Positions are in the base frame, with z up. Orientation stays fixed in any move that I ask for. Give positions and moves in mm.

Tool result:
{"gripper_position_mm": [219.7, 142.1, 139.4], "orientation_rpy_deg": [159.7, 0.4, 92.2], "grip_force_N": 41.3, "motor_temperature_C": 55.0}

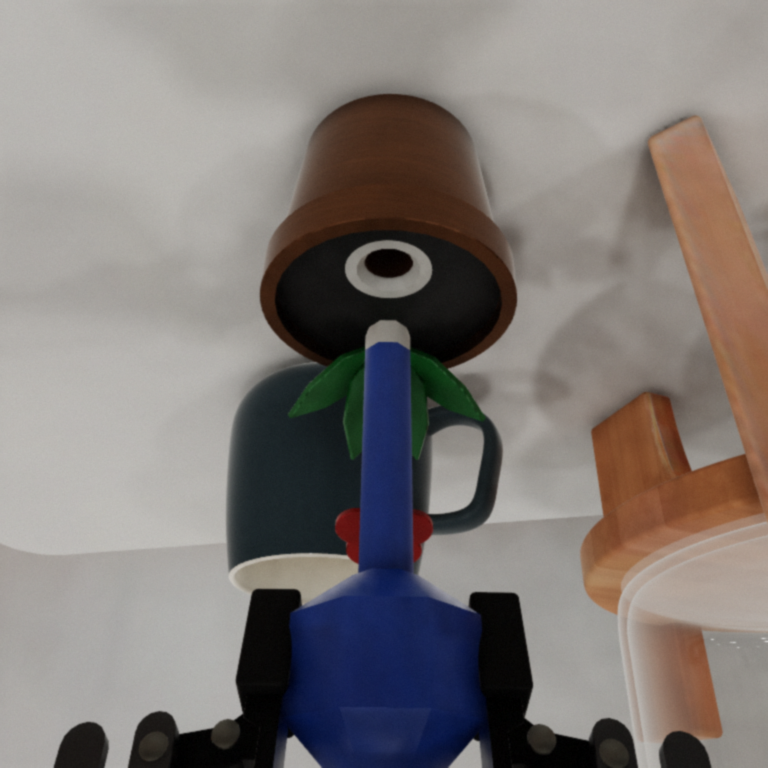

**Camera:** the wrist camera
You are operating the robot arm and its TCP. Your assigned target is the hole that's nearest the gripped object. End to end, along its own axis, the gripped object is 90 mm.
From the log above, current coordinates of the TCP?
[219.7, 142.1, 139.4]
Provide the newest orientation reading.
[159.7, 0.4, 92.2]
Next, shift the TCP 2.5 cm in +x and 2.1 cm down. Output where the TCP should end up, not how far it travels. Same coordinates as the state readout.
[244.7, 142.1, 118.4]
